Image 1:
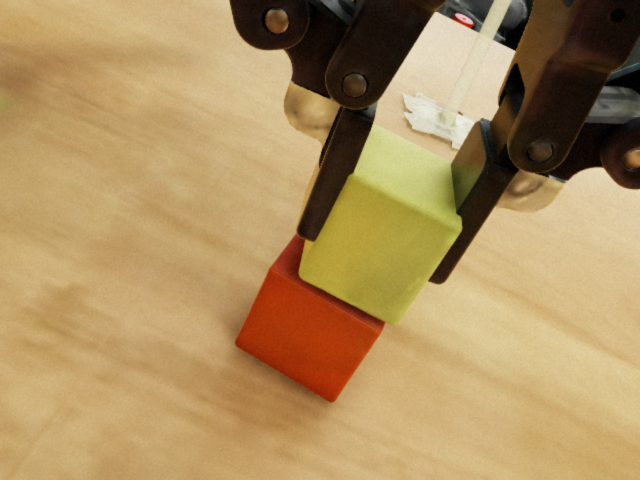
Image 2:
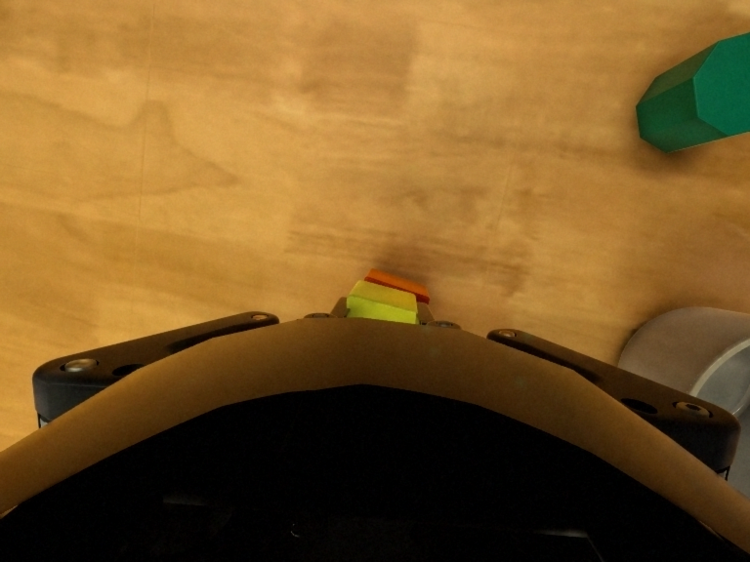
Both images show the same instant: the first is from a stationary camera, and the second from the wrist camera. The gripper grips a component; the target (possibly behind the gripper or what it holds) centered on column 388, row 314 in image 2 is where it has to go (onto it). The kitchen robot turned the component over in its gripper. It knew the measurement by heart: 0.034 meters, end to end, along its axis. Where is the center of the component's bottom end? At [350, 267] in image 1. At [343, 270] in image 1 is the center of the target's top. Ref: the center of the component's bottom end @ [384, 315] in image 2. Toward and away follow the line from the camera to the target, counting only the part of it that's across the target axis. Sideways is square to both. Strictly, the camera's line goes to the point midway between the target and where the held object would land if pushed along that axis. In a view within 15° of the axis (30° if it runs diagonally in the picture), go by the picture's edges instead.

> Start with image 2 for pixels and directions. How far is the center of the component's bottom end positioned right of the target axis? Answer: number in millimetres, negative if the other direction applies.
-1.7
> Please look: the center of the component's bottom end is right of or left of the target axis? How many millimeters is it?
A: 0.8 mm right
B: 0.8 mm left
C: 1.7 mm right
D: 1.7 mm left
D
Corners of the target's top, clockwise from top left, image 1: [310, 214], [409, 272], [381, 334], [268, 267]
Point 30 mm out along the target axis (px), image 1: [391, 186]
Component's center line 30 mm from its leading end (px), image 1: [398, 181]
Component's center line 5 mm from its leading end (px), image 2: [384, 318]
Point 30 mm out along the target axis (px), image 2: [385, 332]
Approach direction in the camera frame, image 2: [0.08, -0.16, 0.98]
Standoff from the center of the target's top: 1.4 mm
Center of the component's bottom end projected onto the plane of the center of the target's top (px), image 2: [384, 314]
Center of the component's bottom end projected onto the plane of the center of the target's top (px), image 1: [348, 271]
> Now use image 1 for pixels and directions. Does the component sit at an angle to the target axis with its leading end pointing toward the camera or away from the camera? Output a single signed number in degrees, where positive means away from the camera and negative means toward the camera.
-1
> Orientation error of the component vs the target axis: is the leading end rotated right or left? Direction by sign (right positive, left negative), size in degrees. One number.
1
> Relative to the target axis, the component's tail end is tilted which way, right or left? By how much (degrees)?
Left, 1 deg
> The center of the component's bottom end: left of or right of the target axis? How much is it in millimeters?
Right, 1.5 mm
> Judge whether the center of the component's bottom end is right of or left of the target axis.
Right
